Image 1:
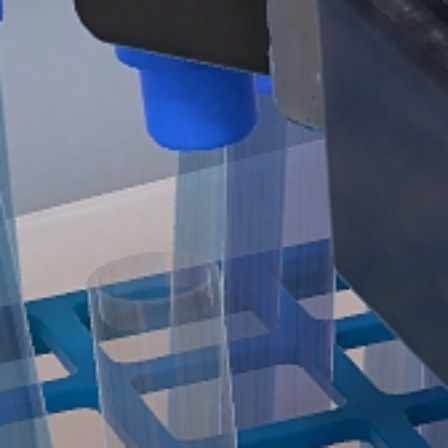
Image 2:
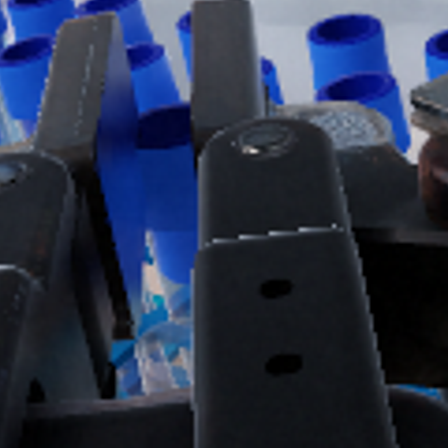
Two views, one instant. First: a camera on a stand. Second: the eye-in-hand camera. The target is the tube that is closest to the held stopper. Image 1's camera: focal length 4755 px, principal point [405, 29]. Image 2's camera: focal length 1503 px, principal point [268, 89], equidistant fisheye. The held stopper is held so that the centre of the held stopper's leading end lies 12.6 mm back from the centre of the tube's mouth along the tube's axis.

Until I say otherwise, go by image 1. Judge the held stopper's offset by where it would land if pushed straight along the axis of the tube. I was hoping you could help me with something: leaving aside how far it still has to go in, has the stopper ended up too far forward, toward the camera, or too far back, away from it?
back
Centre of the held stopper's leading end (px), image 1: [204, 132]
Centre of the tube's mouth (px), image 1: [153, 277]
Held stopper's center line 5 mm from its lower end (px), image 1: [197, 78]
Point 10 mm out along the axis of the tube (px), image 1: [142, 171]
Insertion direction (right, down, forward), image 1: [0.08, 0.94, 0.34]
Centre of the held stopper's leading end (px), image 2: [200, 266]
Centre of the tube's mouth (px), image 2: [181, 341]
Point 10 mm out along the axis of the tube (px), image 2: [168, 274]
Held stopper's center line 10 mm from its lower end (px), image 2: [185, 192]
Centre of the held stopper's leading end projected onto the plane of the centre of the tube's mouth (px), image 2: [216, 353]
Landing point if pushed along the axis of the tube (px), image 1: [217, 266]

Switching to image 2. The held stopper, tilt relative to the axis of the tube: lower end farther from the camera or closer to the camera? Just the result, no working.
Closer

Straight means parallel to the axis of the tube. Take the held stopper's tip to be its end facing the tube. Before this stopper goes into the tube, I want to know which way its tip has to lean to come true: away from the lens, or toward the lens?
Away from the lens
